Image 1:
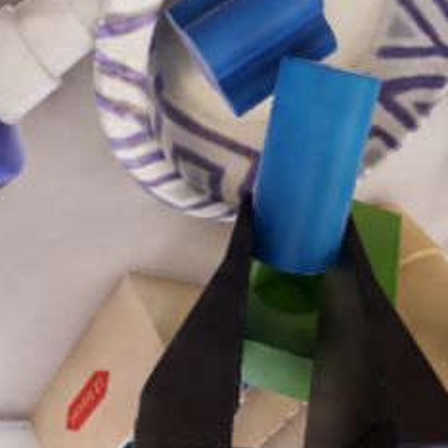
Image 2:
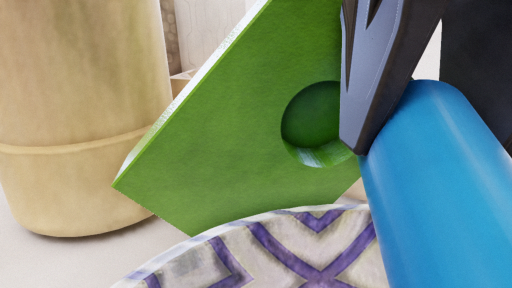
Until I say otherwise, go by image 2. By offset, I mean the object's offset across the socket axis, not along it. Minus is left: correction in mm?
-13.1 mm
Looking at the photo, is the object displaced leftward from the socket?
No
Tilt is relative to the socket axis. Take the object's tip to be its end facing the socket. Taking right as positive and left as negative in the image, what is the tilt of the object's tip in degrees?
9°
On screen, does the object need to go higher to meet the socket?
No
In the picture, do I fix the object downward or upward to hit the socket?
Fix it downward in the picture.
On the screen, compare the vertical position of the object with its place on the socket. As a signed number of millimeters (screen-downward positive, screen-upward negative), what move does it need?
+8.6 mm
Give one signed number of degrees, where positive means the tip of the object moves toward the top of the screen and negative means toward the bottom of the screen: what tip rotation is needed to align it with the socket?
-18
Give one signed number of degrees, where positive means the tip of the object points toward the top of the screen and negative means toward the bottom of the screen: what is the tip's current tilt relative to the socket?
18
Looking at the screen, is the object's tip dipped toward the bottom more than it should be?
No
